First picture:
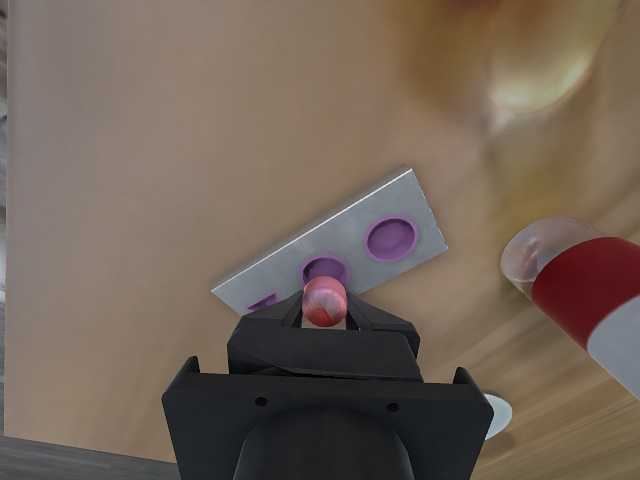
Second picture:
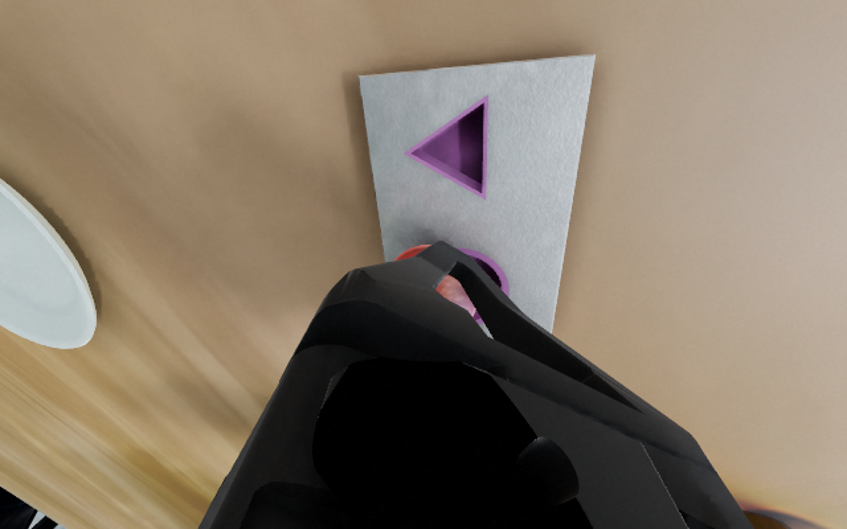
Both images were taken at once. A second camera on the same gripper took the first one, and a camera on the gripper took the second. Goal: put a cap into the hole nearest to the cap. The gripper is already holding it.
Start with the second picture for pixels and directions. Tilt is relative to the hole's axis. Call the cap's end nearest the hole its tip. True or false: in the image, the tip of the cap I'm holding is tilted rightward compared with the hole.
False

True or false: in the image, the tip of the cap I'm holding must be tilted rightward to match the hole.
True

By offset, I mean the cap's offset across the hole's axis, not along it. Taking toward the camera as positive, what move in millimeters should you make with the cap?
-4.1 mm

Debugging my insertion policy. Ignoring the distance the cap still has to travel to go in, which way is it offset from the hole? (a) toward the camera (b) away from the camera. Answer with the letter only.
a

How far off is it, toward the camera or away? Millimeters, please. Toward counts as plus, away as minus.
+4.1 mm

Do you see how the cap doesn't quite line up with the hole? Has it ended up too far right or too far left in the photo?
It's ended up too far left.

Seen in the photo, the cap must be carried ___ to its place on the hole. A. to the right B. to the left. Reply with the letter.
A
